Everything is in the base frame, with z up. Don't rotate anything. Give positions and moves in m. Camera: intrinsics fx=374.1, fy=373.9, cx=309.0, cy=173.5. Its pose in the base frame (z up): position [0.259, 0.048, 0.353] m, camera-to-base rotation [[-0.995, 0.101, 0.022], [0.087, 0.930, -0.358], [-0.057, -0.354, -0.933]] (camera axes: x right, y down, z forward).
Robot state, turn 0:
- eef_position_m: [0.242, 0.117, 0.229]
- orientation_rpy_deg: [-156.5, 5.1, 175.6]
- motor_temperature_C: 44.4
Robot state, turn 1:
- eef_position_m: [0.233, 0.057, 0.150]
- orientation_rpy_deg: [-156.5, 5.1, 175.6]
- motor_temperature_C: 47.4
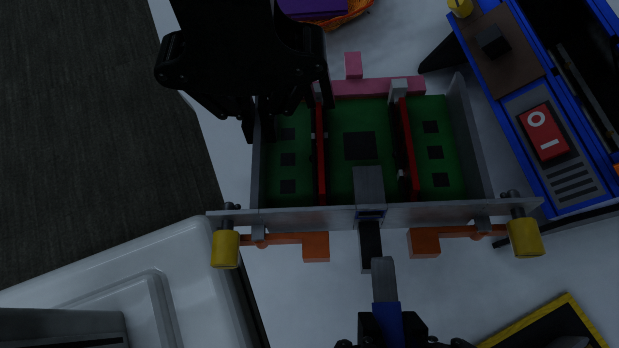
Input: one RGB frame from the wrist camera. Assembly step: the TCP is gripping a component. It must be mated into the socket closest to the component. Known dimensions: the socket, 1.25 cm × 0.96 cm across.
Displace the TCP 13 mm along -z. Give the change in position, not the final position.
[0.000, 0.000, -0.013]
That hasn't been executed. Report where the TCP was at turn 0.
[0.242, 0.117, 0.229]
